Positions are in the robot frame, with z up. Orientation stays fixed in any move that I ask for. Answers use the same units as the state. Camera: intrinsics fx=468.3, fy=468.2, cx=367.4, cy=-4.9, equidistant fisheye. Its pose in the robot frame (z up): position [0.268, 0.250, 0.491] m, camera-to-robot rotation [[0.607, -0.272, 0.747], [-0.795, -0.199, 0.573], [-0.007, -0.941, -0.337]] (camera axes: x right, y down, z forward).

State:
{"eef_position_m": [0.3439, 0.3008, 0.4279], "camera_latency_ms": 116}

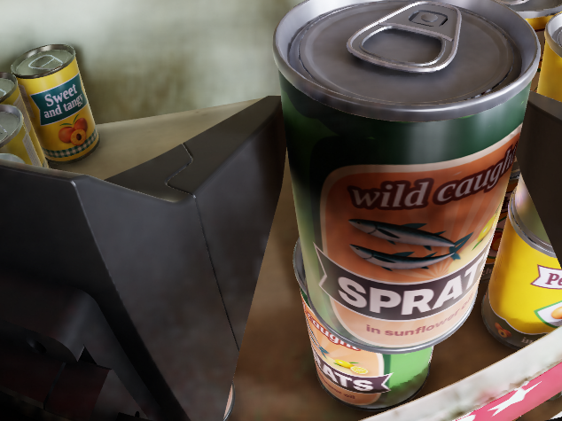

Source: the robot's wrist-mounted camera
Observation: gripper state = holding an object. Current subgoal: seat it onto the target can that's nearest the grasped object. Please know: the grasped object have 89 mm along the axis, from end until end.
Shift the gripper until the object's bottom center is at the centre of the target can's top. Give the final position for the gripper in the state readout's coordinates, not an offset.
[0.3509, 0.3135, 0.4261]

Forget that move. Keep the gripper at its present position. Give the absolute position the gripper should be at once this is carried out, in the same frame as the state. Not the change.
[0.3439, 0.3008, 0.4279]
